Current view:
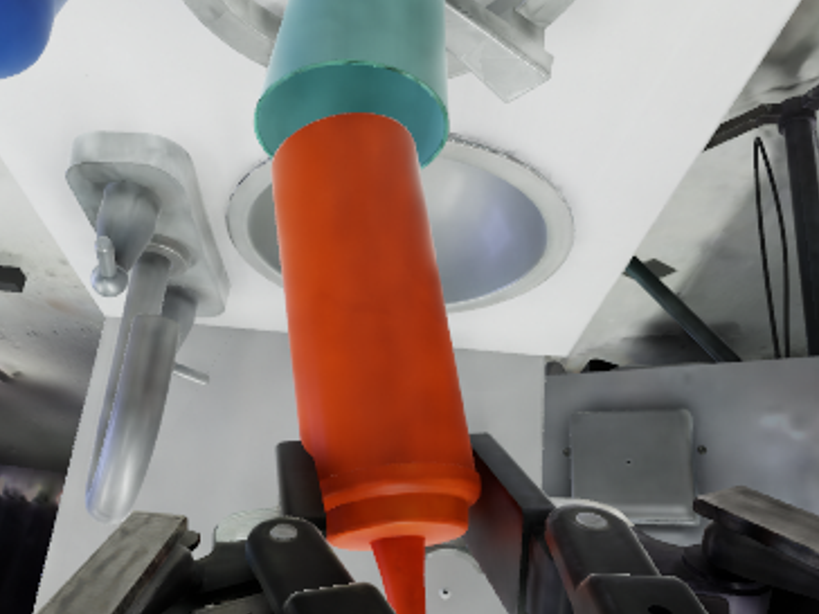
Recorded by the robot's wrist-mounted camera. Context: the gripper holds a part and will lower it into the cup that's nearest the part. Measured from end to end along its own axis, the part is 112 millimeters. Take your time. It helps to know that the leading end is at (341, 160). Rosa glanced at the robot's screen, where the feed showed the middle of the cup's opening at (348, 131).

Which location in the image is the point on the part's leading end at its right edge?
(414, 153)
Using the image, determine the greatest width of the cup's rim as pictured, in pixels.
186
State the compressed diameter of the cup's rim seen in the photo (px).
120
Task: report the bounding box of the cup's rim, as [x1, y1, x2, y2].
[257, 64, 444, 184]
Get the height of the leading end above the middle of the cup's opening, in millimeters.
11
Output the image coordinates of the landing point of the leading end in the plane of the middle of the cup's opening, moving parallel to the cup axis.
(347, 123)
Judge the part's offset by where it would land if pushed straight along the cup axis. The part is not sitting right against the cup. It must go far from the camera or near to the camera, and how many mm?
Far from the camera, by 3 mm.
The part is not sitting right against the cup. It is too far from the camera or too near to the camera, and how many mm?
Too near to the camera, by 3 mm.
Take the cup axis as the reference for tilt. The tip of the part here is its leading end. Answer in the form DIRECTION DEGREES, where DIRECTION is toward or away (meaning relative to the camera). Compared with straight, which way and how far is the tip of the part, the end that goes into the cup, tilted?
away 3
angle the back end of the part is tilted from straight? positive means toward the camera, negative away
+3°
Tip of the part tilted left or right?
Left
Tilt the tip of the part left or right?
Right
